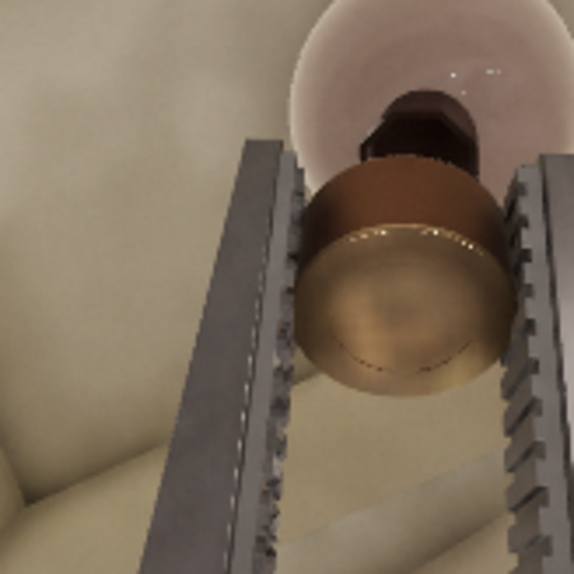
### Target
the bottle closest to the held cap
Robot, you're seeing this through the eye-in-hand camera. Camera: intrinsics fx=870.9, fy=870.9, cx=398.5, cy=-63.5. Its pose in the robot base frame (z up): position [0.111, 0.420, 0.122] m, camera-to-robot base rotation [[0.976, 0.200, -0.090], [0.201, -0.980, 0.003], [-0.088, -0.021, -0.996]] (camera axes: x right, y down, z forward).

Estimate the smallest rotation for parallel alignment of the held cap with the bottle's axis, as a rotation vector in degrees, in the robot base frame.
[-23, -10, 0]
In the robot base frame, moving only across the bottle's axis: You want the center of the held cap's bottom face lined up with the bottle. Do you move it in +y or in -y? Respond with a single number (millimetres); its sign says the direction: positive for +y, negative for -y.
-0.4
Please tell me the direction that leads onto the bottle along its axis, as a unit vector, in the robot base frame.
[0.00, 0.00, -1.00]
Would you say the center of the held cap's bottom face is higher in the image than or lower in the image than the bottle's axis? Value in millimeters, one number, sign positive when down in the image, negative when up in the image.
-0.4
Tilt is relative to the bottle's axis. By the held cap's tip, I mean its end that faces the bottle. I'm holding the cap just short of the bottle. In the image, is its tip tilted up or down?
Up
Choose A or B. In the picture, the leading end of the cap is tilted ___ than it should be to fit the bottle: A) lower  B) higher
B
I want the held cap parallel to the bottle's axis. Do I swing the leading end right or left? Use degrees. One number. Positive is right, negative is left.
+5
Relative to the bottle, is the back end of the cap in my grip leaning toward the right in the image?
Yes
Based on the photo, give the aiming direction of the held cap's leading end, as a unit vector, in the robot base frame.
[-0.16, 0.39, -0.91]
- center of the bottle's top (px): (418, 170)
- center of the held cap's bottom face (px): (403, 237)
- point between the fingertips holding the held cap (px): (405, 204)
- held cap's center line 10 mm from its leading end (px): (403, 292)
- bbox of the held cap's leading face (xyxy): [300, 152, 506, 314]
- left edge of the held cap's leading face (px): (299, 240)
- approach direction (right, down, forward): [0.09, 0.02, 1.00]
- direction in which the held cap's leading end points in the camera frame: [0.00, -0.40, 0.92]
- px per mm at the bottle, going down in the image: 5.4
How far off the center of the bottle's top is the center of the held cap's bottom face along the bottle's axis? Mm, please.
Hard to tell when looking along the axis: probably 29 to 47 mm. A look from the side would settle it.
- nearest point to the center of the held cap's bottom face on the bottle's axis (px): (400, 239)
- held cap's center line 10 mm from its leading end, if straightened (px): (396, 262)
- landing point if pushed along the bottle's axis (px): (420, 168)
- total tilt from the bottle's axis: 25°
